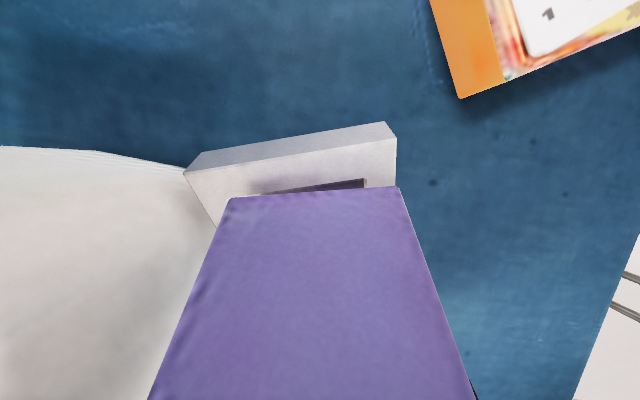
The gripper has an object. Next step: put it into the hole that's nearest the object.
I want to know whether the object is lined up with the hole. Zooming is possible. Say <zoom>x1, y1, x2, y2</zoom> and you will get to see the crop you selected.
<zoom>140, 20, 520, 400</zoom>
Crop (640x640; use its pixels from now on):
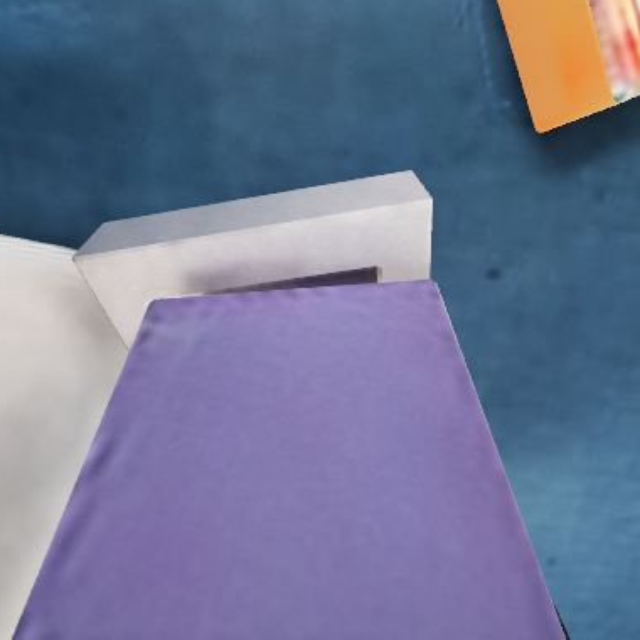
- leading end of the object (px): (303, 373)
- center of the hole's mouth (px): (283, 370)
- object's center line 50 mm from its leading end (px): (303, 565)
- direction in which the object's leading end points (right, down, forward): [0.00, -0.69, 0.72]
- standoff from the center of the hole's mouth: 10.5 mm
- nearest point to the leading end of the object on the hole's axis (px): (282, 394)
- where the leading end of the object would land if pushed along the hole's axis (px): (303, 349)

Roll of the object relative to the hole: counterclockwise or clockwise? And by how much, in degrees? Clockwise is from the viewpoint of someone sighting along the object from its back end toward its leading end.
clockwise, 4.6°

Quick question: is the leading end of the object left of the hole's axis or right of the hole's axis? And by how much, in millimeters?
right, 6.4 mm

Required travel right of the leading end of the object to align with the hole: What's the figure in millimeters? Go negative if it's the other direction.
-6.4

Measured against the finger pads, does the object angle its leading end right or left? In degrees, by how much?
right, 0.3°

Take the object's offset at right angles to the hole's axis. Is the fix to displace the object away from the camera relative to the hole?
Yes

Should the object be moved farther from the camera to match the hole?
Yes

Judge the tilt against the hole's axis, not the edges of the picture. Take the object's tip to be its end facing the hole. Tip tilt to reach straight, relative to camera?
7.0° away from the camera.
